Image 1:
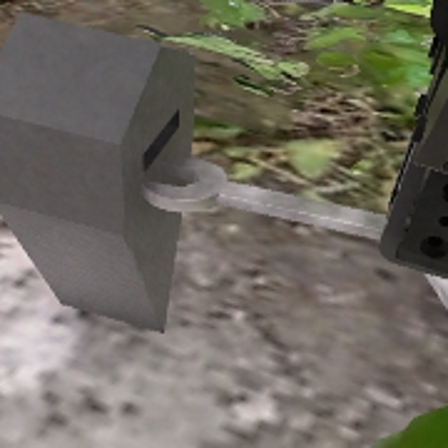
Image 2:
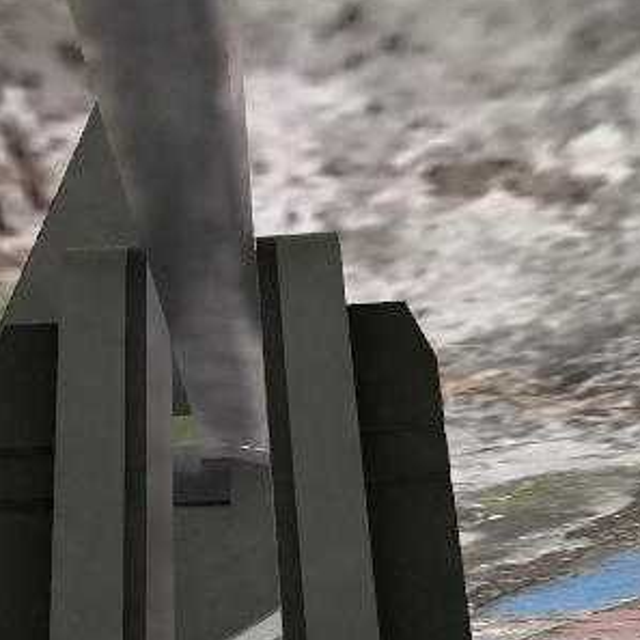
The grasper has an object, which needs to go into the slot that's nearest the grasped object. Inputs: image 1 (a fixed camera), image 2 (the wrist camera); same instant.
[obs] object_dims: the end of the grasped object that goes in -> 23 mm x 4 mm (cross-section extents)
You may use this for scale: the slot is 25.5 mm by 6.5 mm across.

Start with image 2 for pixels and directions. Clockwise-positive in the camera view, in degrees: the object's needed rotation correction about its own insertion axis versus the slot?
-8°
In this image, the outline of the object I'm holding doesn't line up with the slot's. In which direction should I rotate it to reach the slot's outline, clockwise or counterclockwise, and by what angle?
Counterclockwise, 8°.
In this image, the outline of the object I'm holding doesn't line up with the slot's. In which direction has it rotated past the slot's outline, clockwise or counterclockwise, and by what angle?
Clockwise, 8°.
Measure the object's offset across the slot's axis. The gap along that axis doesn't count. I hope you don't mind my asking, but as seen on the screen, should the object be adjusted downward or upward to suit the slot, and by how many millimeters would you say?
Downward, 2.7 mm
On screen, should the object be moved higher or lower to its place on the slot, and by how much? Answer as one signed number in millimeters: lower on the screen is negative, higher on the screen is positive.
-2.7 mm
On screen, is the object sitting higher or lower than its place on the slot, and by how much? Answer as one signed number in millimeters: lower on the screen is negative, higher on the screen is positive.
+2.7 mm
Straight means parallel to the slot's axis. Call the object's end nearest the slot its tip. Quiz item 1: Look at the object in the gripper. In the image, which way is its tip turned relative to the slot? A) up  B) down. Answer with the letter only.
A
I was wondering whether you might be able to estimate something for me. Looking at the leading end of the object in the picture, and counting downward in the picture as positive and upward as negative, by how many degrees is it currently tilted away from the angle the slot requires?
-2°
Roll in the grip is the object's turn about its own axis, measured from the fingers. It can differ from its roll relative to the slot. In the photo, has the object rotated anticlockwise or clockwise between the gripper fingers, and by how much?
It has rotated 9° clockwise between the fingers.
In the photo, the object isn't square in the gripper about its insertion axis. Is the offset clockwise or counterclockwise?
Clockwise
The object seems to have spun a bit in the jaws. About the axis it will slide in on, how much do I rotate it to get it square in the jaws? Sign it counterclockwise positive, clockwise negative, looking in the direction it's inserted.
9°
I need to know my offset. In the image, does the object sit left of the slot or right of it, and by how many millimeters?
Right of it, 13.8 mm
